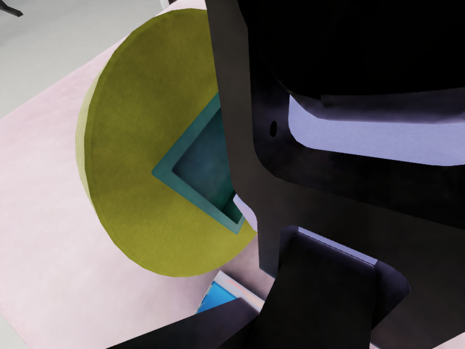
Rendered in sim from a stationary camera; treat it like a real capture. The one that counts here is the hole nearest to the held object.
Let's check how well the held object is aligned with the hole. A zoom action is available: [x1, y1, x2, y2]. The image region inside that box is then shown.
[100, 80, 340, 320]
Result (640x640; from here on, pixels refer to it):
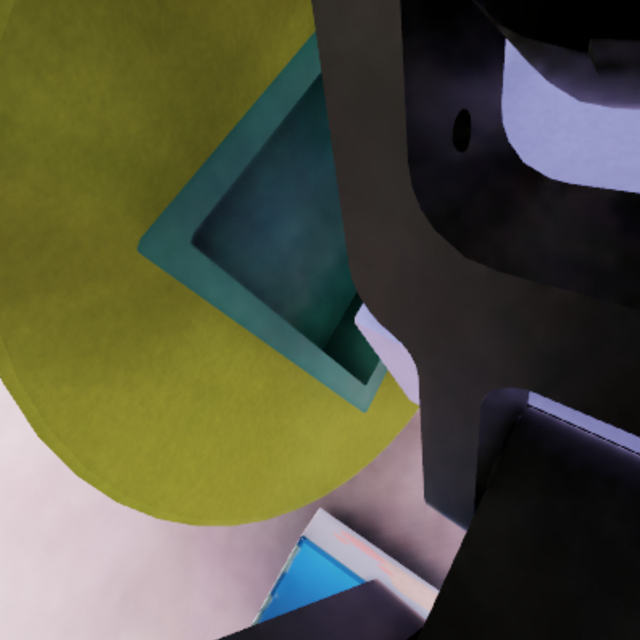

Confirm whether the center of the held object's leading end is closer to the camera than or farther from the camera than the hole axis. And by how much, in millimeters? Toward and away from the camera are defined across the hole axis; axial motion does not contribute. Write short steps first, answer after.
Leading end at (451, 239), hole at (369, 216)
Gap along the axis ≈ 23.2 mm
Pushed straight in, it lands at (375, 226)
Its miss has a component of 7.3 px farther from the camera
Scale that way ≈ 2.36 px/mm
Offset = 7.3 / 2.36 = 3.1 mm
So: Farther, 3.1 mm

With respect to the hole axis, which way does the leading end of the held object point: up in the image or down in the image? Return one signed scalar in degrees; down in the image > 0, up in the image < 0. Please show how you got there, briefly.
Leading end at (451, 239)
10 mm back along its center line: (494, 253)
If it were straight, that would be at (492, 246)
The difference has a component of 6.9 px down in the image
At about 4.54 px/mm, that's 6.9 / 4.54 = 1.5 mm
Its back end leans asin(1.5 / 10) = 9° that way, so its leading end points up in the image
So: -9

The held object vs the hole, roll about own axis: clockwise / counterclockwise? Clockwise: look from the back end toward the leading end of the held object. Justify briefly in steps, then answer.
Across its leading end, its midline runs from (387, 373) to (503, 132)
Matched to the hole, that would run from (386, 371) to (503, 136)
So it's rolled about 3° counterclockwise
So: Counterclockwise

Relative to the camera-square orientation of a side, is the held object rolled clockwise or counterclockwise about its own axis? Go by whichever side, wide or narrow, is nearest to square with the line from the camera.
Clockwise

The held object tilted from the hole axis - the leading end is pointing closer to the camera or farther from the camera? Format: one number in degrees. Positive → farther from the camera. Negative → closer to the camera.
-16

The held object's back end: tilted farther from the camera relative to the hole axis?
Yes
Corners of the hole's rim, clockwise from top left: (373, 5), (461, 204), (365, 386), (187, 241)
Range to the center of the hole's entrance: 11.1 cm
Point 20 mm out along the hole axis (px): (434, 227)
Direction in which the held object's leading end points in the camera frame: [-0.85, -0.33, 0.41]
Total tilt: 18°
